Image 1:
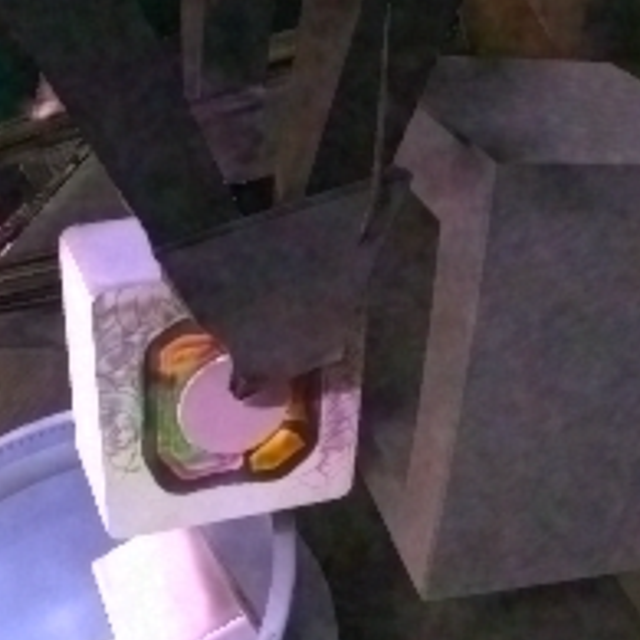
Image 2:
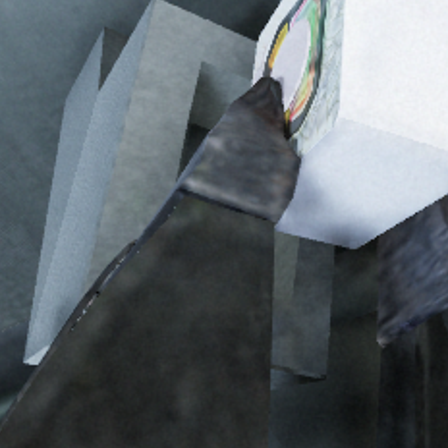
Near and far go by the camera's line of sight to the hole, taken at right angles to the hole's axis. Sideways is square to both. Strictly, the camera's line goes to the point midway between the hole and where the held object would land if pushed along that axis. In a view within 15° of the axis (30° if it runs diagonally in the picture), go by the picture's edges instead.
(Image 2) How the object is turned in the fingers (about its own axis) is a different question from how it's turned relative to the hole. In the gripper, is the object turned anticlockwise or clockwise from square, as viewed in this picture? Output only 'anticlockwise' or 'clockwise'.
anticlockwise

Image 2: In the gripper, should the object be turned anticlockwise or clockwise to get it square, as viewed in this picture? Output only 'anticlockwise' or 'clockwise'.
clockwise

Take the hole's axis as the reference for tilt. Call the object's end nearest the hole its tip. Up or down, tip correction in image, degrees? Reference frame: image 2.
Up 5°

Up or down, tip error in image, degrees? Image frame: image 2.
Down 5°

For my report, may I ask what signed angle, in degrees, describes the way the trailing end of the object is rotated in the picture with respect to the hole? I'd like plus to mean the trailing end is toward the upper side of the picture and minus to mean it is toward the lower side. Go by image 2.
+5°

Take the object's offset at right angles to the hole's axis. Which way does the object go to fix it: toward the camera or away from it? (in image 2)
Toward the camera, 10.8 mm.

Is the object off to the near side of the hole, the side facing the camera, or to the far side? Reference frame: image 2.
far

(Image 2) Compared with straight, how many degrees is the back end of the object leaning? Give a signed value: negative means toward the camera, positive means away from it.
-4°
